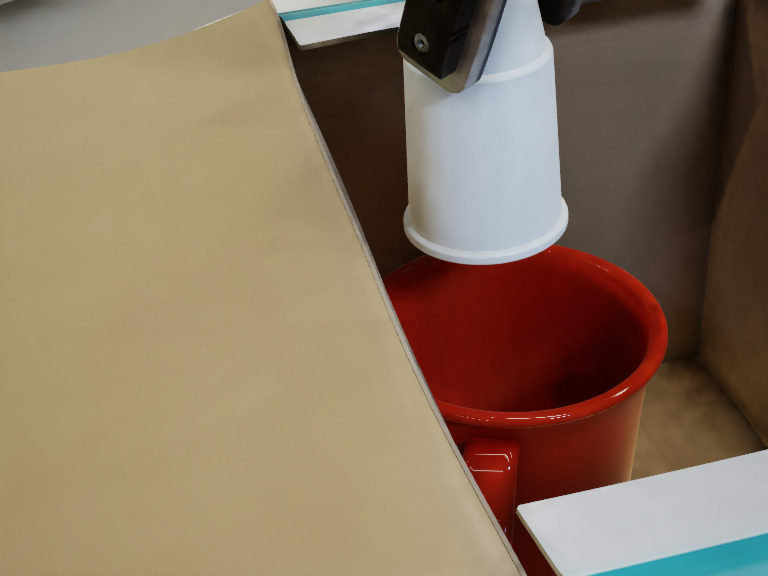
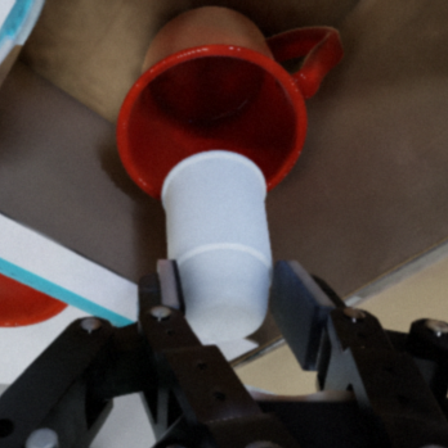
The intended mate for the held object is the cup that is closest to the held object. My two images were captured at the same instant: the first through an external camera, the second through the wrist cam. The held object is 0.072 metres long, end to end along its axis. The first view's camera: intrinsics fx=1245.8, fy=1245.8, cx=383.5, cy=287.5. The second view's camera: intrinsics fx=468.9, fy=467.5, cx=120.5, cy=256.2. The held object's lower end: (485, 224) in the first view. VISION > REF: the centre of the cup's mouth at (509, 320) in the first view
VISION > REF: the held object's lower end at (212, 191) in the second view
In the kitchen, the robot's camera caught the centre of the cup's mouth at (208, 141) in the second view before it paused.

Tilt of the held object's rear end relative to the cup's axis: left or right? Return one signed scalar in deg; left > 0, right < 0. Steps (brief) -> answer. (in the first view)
Leading end at (485, 224)
30 mm back along its center line: (481, 127)
If it were straight, that would be at (485, 126)
The difference has a component of 3.8 px left
At about 3.78 px/mm, that's 3.8 / 3.78 = 1.0 mm
Its rear end leans asin(1.0 / 30) = 2° that way, so its leading end points right
=> +2
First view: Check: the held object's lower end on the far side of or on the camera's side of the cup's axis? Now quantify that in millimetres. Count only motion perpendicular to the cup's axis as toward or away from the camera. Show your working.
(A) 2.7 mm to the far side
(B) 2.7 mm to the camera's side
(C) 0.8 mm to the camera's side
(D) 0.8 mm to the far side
The first view: leading end at (485, 224), cup at (509, 320)
The second view: leading end at (212, 191), cup at (208, 141)
Let g be the gap along the axis, d the offset away from the first view's camera, and s the offset to the right in the first view
s ≈ -6.7 mm
In the first view it looks 26.7 mm out along the axis: 0.82 g + 0.58 d + 0.01 s = 26.7
In the second view it looks 0.8 mm across the axis (right is positive): -0.88 d - 0.47 s = 0.8
Solving: g = 30.8 mm, d = 2.7 mm
=> A
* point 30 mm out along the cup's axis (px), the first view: (509, 231)
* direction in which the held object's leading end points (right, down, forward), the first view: [0.08, 0.83, 0.56]
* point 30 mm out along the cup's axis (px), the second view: (210, 177)
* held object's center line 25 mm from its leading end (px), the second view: (215, 230)
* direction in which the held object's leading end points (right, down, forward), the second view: [0.08, -0.73, 0.68]
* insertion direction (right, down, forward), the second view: [0.11, -0.71, 0.70]
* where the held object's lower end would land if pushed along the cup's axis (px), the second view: (210, 153)
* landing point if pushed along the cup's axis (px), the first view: (486, 314)
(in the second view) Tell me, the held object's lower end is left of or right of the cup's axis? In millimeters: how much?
right, 0.8 mm
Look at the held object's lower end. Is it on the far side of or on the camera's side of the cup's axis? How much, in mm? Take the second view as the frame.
far side, 7.2 mm
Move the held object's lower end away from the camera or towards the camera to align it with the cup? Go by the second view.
towards
